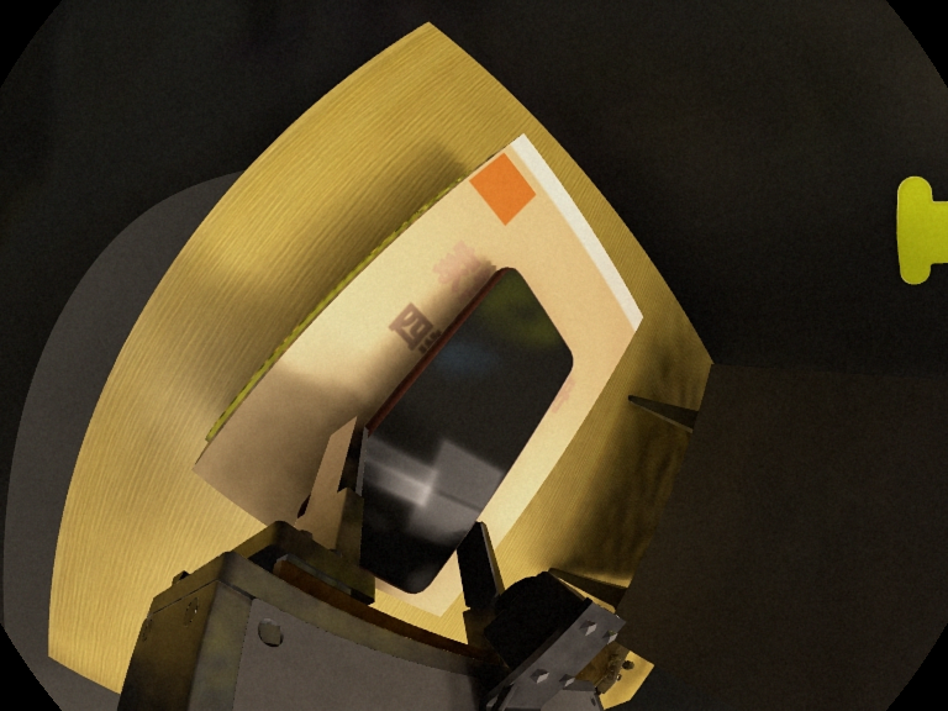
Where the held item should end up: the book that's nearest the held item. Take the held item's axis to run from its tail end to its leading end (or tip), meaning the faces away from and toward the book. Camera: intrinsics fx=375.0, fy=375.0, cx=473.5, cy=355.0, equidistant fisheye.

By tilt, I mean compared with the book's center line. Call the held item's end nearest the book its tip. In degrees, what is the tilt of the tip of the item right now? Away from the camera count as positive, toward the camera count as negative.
-5°
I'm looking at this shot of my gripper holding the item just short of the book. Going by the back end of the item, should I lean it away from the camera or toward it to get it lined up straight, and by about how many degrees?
Toward the camera, 5°
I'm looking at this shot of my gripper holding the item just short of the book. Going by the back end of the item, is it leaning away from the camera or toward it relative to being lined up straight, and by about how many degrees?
Away from the camera, 5°
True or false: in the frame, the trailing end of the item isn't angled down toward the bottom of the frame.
True
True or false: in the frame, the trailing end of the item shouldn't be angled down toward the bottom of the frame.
False
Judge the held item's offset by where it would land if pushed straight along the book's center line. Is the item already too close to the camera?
Yes
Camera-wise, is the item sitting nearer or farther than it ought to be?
nearer
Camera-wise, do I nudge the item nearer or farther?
farther
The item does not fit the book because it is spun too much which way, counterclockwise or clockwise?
clockwise
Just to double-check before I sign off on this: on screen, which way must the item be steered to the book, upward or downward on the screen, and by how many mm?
Upward, 30 mm
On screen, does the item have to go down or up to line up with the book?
Up
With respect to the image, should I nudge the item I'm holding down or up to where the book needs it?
up
